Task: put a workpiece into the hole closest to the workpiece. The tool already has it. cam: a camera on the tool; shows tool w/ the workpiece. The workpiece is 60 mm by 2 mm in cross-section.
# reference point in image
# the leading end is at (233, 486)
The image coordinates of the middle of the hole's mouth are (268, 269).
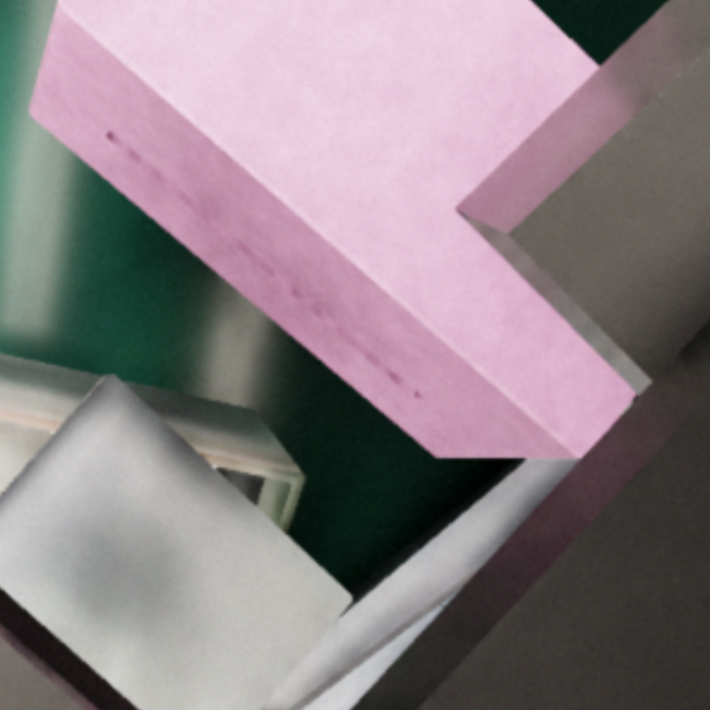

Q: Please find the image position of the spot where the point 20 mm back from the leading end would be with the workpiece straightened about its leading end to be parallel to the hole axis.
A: (164, 577)

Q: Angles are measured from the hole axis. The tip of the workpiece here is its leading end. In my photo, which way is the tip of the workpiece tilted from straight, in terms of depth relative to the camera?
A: Away from the camera

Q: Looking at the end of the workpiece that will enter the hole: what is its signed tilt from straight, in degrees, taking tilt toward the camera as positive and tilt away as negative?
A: -3.3°

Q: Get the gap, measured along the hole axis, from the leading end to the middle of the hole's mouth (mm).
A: 24

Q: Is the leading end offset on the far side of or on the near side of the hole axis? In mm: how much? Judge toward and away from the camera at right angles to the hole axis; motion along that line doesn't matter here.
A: 28 mm to the far side

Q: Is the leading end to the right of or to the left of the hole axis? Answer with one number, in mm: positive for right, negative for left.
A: 17

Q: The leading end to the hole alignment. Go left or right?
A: Left

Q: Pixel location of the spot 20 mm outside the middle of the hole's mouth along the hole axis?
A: (186, 378)

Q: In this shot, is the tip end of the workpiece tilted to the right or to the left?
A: It's tilted to the right.

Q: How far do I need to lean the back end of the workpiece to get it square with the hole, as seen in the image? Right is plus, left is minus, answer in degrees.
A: 3.7°

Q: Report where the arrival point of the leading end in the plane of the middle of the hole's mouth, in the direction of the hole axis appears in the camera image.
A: (317, 376)

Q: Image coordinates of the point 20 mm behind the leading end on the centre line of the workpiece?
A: (159, 572)

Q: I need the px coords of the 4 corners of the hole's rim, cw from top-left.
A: (109, 129), (423, 397), (413, 398), (105, 136)

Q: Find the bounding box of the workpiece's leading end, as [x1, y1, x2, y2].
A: [108, 370, 354, 597]

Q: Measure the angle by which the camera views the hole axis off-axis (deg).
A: 70.2
